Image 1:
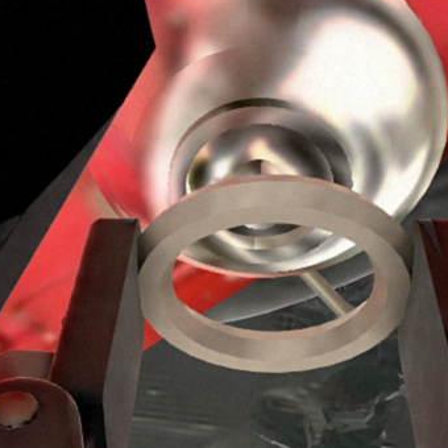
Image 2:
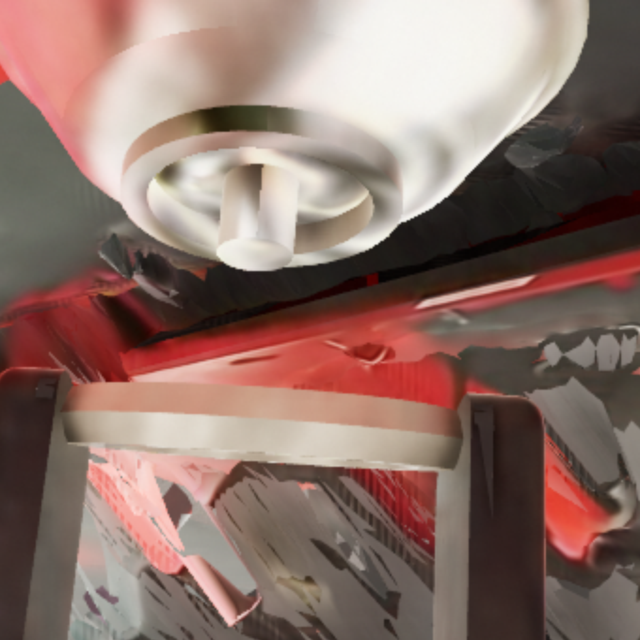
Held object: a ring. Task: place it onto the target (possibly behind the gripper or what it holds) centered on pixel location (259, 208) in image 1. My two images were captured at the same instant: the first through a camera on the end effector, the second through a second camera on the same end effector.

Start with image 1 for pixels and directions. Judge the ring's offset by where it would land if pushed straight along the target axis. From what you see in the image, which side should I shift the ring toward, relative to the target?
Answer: The left
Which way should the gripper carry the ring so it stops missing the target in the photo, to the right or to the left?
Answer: It should carry it to the left.
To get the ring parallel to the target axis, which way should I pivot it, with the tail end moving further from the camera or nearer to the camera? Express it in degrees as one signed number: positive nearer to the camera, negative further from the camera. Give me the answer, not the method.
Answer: 15
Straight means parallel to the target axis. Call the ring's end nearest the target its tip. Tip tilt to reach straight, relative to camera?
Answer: 15° away from the camera.
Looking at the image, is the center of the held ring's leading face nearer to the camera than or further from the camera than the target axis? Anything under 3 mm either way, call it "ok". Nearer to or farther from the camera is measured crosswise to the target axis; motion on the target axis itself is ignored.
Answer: ok
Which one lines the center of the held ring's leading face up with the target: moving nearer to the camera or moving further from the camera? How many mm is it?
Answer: Further, 0.4 mm
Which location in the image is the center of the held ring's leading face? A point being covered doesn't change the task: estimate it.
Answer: (272, 267)
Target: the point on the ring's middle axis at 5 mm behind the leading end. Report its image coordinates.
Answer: (272, 295)
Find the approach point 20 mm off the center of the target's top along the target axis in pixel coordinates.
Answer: (257, 284)
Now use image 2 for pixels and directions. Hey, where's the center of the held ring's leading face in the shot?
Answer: (261, 402)
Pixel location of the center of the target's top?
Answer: (254, 254)
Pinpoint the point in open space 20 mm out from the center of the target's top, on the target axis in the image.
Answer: (238, 436)
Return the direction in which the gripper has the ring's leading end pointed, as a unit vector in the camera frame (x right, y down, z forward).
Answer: [0.07, -1.00, 0.06]
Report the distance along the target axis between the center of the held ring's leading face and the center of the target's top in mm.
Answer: 16.4 mm
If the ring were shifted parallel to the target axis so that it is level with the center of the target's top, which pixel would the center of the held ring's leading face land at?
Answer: (274, 254)
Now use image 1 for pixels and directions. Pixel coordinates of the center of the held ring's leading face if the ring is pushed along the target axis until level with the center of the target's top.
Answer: (272, 206)
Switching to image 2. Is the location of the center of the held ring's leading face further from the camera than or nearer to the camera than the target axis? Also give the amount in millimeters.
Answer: Nearer, 0.5 mm
